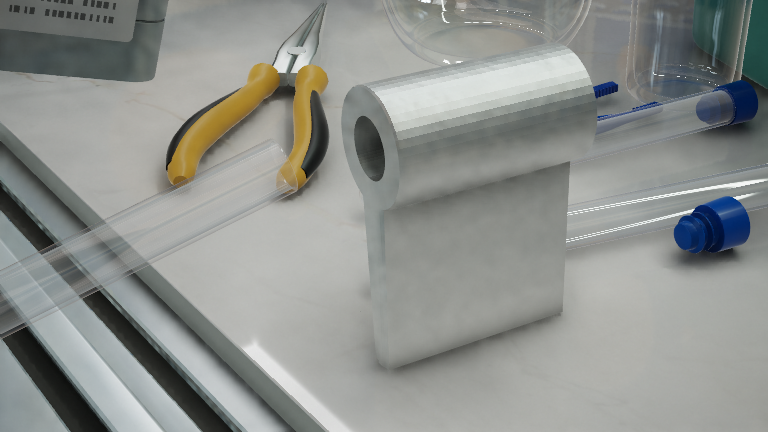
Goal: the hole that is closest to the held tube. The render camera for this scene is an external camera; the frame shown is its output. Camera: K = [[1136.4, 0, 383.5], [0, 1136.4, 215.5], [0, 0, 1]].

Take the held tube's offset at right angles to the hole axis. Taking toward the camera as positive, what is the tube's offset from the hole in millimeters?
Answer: -5.2 mm
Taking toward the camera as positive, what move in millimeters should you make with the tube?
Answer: 5.2 mm
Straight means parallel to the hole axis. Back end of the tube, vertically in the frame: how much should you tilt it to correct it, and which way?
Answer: 12°, up
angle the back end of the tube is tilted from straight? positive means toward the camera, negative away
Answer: -5°
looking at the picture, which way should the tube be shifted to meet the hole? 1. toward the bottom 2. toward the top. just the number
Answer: 1
